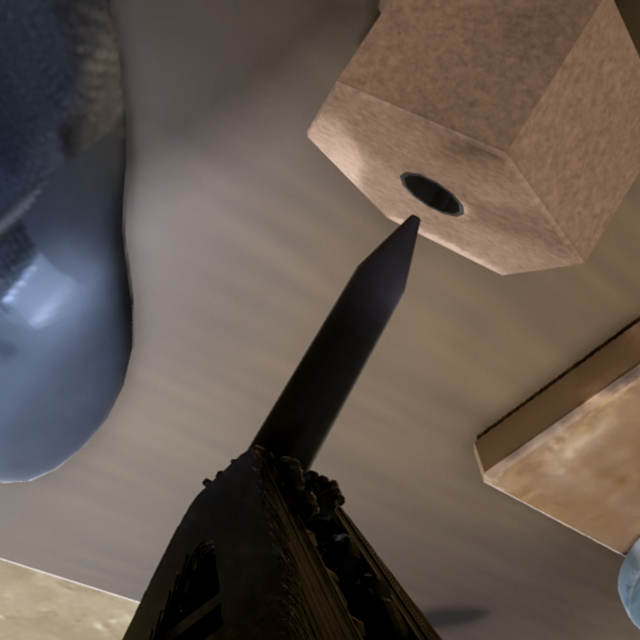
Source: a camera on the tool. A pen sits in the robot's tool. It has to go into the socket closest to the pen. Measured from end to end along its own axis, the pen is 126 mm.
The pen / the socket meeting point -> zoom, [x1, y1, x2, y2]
[270, 100, 580, 410]
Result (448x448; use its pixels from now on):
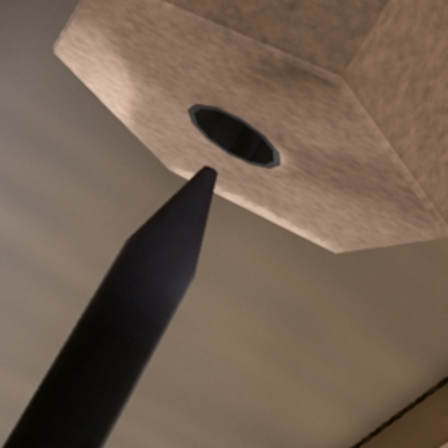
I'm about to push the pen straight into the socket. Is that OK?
No. Tilt the pen's tail end 3° left and 8° farther from the camera, pivoting on its leading end. Shift the pen 3 mm farther from the camera. Then slide it straight in.
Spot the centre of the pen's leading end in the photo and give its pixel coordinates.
[210, 170]
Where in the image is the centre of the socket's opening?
[233, 137]
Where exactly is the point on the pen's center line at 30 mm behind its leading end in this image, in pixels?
[86, 388]
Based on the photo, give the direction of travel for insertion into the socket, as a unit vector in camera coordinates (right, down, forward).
[0.54, -0.84, 0.10]
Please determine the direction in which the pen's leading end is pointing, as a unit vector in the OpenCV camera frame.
[0.49, -0.84, 0.23]
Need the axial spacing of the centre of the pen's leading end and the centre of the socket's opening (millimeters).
6 mm
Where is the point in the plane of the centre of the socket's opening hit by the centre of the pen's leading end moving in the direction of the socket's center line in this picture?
[236, 129]
